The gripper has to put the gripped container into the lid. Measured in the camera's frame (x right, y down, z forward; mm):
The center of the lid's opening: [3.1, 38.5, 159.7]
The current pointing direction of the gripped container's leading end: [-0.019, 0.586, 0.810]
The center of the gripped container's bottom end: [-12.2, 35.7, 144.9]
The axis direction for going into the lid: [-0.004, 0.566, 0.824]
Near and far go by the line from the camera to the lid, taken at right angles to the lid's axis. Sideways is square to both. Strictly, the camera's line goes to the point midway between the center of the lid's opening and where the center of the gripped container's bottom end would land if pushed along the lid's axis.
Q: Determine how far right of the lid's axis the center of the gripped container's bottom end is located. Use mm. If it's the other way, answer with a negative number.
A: -15.8
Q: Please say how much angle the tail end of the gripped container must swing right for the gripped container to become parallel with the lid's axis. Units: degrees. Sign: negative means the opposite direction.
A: -1
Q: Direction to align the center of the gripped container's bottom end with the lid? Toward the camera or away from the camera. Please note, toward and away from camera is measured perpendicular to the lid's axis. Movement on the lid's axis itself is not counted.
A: Away
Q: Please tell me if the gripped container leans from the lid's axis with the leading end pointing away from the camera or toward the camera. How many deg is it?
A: 1° toward
